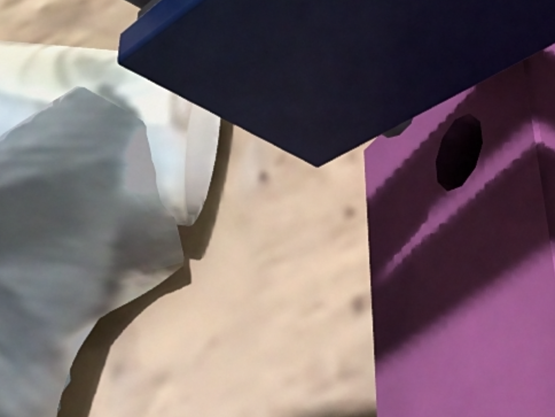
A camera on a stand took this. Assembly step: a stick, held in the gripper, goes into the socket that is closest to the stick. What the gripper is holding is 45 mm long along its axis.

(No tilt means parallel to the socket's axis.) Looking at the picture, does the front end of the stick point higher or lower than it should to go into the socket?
lower
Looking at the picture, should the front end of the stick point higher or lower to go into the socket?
higher
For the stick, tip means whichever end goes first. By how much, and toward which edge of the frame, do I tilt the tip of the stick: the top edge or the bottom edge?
9° toward the top edge
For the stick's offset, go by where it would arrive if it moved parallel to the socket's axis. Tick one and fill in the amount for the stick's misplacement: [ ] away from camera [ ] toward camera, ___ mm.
Toward camera, 3.5 mm
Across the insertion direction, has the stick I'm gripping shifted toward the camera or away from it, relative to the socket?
It has shifted toward the camera.
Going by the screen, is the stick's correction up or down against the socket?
The correction is down on the screen.
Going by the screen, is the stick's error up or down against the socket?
The error is up on the screen.
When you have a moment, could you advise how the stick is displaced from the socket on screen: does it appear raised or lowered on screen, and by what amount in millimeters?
Raised, 2.2 mm
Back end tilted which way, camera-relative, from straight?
Toward the camera.
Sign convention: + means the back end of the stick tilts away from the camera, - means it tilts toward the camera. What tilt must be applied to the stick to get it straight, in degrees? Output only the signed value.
+10
